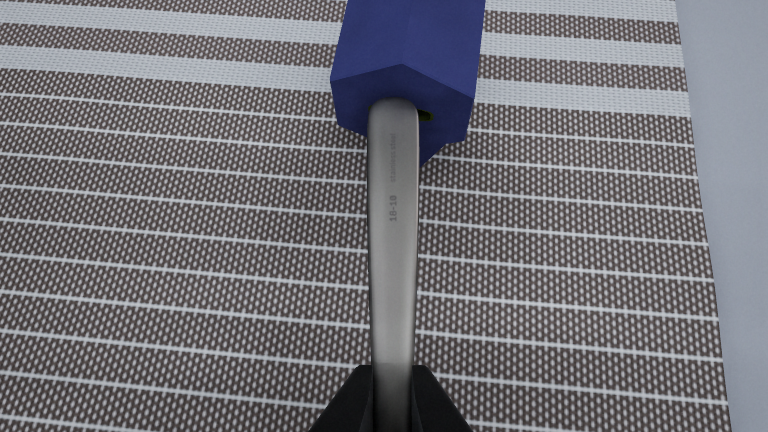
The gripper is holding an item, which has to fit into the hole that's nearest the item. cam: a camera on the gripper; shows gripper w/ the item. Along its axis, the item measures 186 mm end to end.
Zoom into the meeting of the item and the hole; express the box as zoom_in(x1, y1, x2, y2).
zoom_in(260, 50, 500, 290)
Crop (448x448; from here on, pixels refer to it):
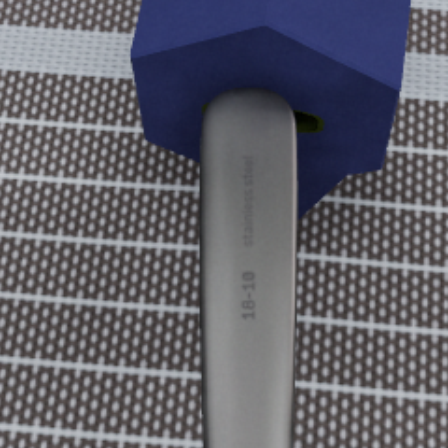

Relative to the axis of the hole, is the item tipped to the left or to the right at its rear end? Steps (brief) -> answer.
Leading end at [249, 89]
30 mm back along its center line: [248, 277]
If it were straight, that would be at [215, 280]
The difference has a component of 31.8 px to the right
At about 7.68 px/mm, that's 31.8 / 7.68 = 4.1 mm
Its rear end leans asin(4.1 / 30) = 8° that way, so its leading end points to the left
Answer: right

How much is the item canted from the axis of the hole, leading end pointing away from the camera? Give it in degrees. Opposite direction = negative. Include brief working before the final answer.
If it were straight, the item would be seen about 56° from end-on
It's seen about 52° from end-on
Its rear end leans 56 - 52 = 4° nearer to the camera, so its leading end points further from the camera
Answer: 4

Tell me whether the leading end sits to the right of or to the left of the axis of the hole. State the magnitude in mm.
left, 2.7 mm

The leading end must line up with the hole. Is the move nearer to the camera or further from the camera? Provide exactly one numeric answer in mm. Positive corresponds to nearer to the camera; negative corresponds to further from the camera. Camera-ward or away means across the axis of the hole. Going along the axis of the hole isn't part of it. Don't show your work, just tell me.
-6.9

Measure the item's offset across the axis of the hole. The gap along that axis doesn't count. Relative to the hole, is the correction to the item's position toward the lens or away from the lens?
Away from the lens

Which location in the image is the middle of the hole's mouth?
[262, 117]

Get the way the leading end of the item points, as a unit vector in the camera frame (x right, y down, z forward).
[0.01, -0.90, 0.43]

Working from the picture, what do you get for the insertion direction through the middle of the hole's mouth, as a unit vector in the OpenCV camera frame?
[0.15, -0.91, 0.37]

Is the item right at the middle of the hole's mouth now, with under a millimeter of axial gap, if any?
yes

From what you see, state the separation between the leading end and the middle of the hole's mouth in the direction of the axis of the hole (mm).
0.2 mm

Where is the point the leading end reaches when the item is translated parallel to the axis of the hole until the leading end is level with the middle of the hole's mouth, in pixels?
[249, 88]
